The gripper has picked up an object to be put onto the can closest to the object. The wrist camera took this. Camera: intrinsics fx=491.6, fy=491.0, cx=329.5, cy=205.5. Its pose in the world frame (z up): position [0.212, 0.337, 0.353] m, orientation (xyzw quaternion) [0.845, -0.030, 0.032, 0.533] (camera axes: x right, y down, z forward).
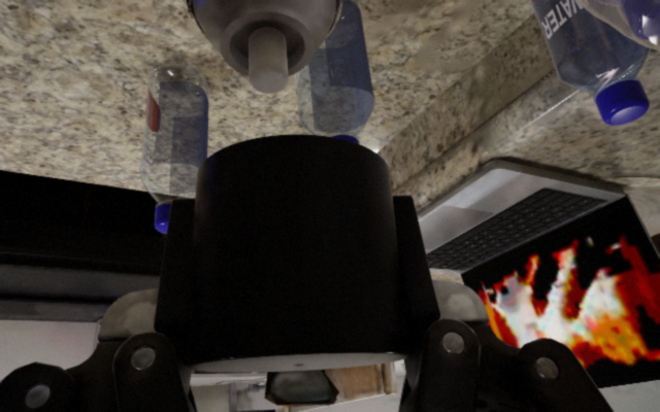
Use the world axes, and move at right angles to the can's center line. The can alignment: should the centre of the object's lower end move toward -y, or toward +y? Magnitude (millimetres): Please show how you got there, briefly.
Move to the right ≈ -5.8 mm, along [1.00, -0.08, 0.00]
Move further from the camera ≈ 3.1 mm, along [-0.08, -1.00, 0.00]
y: -5.8 × -0.08 + 3.1 × -1.0 = -2.6 mm
Final answer: 2.6 mm -y
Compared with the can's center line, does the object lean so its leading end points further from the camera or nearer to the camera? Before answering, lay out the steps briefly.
If it were straight, the object would be seen about 61° from end-on
It's seen about 65° from end-on
Its rear end leans 65 - 61 = 4° further from the camera, so its leading end points nearer to the camera
Final answer: nearer
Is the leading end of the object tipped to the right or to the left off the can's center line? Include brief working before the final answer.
Leading end at (294,181)
30 mm back along its center line: (297,291)
If it were straight, that would be at (301,289)
The difference has a component of 3.8 px to the left
At about 4.06 px/mm, that's 3.8 / 4.06 = 0.9 mm
Its rear end leans asin(0.9 / 30) = 2° that way, so its leading end points to the right
Final answer: right
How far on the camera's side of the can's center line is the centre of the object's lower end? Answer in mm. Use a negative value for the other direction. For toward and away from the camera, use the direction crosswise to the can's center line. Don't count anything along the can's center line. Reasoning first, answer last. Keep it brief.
Leading end at (294,181), can at (269,83)
Gap along the axis ≈ 36.6 mm
Pushed straight on, it lands at (287,75)
Its miss has a component of 6.8 px nearer to the camera
Scale that way ≈ 2.18 px/mm
Offset = 6.8 / 2.18 = 3.1 mm
Final answer: 3.1
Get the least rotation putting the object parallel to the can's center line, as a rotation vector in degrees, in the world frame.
[-4, 2, 0]
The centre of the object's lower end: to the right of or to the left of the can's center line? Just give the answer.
right
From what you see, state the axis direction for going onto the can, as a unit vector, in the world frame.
[0.00, 0.00, -1.00]
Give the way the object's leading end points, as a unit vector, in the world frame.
[0.04, 0.06, -1.00]
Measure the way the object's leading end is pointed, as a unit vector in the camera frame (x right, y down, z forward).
[-0.05, -0.93, 0.37]
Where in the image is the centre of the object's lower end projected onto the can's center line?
(273,188)
